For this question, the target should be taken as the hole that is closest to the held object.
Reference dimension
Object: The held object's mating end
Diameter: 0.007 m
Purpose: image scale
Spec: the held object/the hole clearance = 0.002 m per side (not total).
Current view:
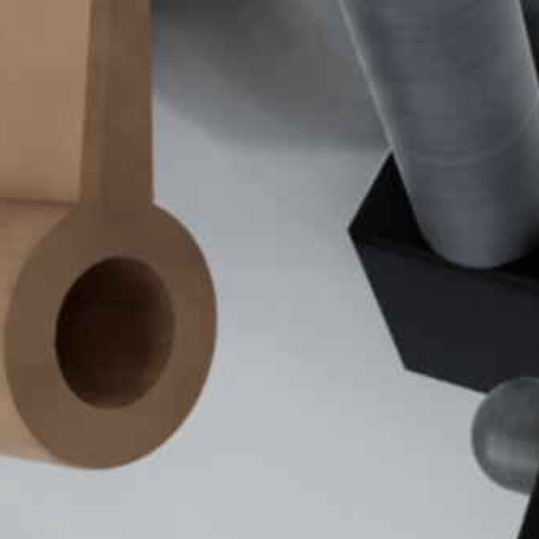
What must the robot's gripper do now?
Tilt the held object's tail end 5.1° up in the image and 2.1° farther from the camera, pivoting on its leading end. Shift the held object 3.0 mm up in the image. Then slide it straight in.
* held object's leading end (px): (485,424)
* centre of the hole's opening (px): (117,332)
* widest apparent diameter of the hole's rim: 154 px
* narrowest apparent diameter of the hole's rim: 118 px
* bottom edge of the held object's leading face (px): (475,470)
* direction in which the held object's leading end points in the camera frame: [-0.82, -0.12, 0.57]
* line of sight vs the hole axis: 41.8°
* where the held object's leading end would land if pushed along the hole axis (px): (107,374)
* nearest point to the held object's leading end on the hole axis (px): (494,375)
